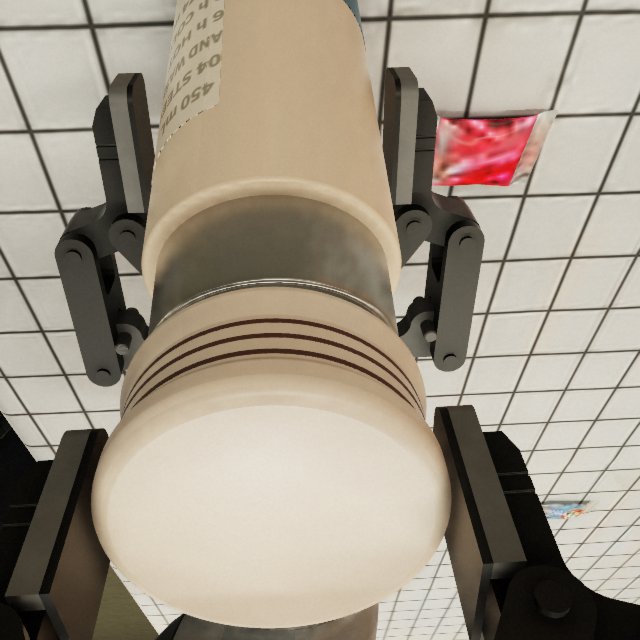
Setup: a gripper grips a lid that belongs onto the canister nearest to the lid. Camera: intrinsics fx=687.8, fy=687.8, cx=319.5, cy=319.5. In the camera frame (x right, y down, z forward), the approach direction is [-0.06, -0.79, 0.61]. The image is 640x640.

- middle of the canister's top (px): (274,362)
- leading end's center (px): (275,414)
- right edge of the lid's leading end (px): (424,412)
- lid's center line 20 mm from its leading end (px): (274,484)
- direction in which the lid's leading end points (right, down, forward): [-0.05, -0.55, 0.83]
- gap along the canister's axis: 13.2 mm
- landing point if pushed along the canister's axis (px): (274,363)
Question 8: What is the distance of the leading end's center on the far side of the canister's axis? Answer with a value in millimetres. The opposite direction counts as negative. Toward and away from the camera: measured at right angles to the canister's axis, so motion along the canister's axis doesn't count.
0.5
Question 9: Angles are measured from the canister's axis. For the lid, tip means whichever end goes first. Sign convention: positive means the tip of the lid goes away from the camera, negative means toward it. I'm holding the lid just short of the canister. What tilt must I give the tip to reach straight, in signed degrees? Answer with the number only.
-19
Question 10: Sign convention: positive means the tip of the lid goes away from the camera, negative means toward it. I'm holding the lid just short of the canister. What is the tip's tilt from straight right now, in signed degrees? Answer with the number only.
19
